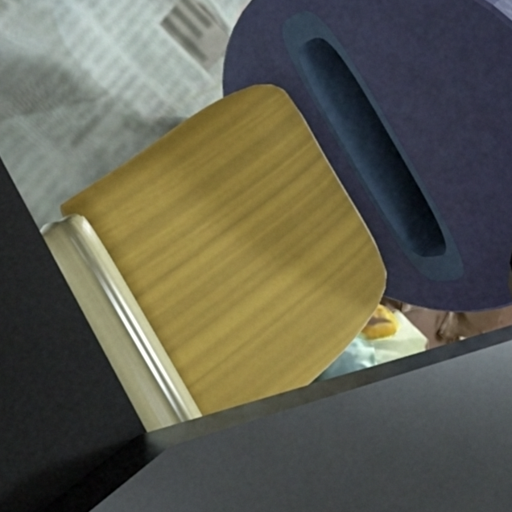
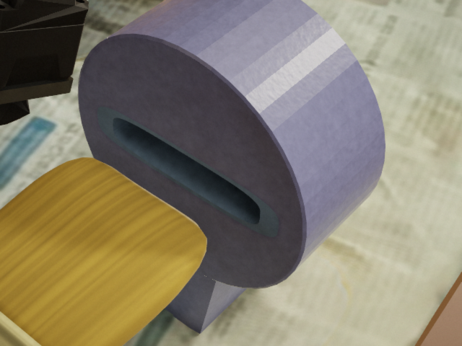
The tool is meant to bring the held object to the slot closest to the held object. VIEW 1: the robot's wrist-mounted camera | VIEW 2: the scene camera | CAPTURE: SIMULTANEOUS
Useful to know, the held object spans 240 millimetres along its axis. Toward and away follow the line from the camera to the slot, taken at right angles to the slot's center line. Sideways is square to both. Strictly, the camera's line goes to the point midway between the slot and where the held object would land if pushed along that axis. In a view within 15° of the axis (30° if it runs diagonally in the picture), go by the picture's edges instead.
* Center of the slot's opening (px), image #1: (371, 149)
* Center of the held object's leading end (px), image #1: (336, 179)
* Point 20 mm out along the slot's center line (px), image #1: (323, 191)
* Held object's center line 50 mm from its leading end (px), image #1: (175, 299)
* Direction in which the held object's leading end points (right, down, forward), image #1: [0.77, -0.46, 0.43]
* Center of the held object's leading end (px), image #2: (152, 194)
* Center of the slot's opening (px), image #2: (183, 169)
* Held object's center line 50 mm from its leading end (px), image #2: (28, 298)
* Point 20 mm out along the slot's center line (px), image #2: (140, 204)
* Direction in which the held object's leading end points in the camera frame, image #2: [0.65, -0.57, 0.50]
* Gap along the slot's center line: 14.3 mm
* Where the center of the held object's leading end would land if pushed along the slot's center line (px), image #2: (183, 169)
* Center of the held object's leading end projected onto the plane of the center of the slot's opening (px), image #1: (370, 149)
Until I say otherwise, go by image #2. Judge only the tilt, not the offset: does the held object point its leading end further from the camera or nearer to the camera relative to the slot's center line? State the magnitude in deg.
Nearer, 5 degrees
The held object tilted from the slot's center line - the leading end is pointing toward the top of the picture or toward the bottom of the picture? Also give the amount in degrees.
Up, 1 degree
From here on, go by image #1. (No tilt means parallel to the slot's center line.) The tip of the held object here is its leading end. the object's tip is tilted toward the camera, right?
yes
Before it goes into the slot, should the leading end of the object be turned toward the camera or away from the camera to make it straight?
away
